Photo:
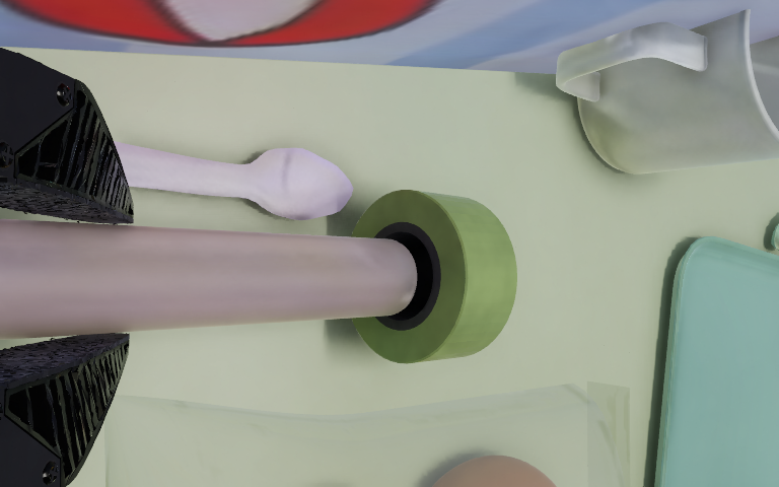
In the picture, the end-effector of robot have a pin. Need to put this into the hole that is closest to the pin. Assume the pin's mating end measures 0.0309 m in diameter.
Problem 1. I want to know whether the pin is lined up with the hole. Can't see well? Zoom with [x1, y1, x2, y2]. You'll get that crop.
[130, 107, 510, 487]
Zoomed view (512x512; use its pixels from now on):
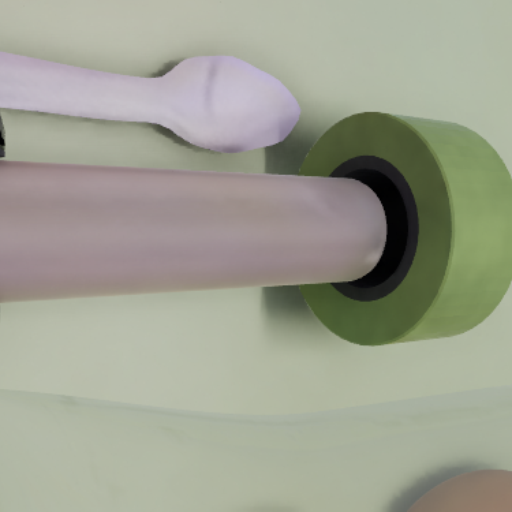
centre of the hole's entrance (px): (362, 228)
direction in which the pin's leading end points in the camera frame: [0.70, 0.03, 0.72]
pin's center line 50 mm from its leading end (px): (215, 230)
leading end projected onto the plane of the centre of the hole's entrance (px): (355, 229)
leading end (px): (351, 229)
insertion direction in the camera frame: [0.71, 0.04, 0.70]

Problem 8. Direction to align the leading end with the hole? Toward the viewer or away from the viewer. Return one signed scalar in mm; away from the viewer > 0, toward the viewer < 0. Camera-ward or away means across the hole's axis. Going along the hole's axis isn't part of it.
-3.1
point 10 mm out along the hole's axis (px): (337, 227)

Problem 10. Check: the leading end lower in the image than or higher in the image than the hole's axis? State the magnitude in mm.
lower, 0.5 mm

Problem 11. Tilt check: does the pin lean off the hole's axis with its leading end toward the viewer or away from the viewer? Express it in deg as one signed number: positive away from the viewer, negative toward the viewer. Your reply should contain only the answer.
1
